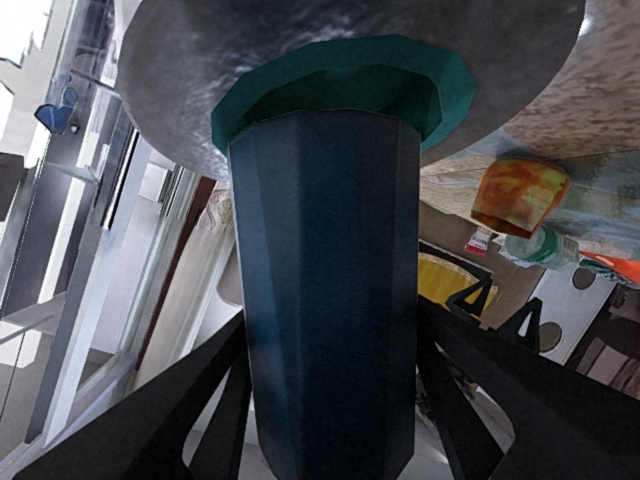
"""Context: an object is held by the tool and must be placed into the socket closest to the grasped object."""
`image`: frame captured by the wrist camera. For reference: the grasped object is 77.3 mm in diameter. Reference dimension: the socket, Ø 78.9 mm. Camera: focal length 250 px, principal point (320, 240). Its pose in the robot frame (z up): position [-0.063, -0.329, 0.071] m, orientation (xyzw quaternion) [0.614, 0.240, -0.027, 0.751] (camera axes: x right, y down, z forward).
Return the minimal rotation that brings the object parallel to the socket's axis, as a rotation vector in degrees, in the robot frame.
[-4, 3, 1]
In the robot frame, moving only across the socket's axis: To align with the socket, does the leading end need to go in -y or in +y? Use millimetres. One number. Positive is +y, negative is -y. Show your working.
Move right ≈ 6.9 mm, along [0.81, 0.30, -0.50]
Move away from the camera ≈ -4.6 mm, along [0.43, -0.89, 0.16]
y: 6.9 × 0.3 + -4.6 × -0.89 = 6.2 mm
So: 6.2
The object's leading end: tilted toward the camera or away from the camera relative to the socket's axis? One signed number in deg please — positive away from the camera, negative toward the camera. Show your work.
If it were straight, the object would be seen about 67° from end-on
It's seen about 70° from end-on
Its back end leans 70 - 67 = 3° away from the camera, so its leading end points toward the camera
So: -3
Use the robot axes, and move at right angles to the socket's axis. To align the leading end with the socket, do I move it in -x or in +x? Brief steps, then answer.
Move right ≈ 6.9 mm, along [0.81, 0.30, -0.50]
Move away from the camera ≈ -4.6 mm, along [0.43, -0.89, 0.16]
x: 6.9 × 0.81 + -4.6 × 0.43 = 3.6 mm
So: +x
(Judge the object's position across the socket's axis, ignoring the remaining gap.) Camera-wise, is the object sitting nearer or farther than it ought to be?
farther
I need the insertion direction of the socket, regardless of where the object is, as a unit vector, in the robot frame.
[-0.40, -0.34, -0.85]
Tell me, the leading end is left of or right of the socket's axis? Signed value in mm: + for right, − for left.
-6.9
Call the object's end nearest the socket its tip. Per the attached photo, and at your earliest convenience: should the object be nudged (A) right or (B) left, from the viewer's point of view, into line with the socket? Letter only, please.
A
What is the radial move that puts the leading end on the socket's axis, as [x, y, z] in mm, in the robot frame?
[3.6, 6.2, -4.2]
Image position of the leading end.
(323, 157)
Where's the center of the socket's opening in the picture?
(338, 141)
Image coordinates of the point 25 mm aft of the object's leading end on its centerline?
(325, 215)
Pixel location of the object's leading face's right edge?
(417, 150)
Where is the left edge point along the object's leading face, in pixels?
(234, 163)
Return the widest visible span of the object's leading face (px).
195
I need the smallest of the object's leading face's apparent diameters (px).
75
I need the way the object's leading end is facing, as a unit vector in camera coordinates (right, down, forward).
[-0.04, -1.00, 0.03]
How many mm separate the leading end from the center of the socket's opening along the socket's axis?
3.8 mm
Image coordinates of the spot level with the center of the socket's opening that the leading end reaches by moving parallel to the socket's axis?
(322, 148)
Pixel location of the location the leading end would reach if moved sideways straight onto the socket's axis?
(339, 150)
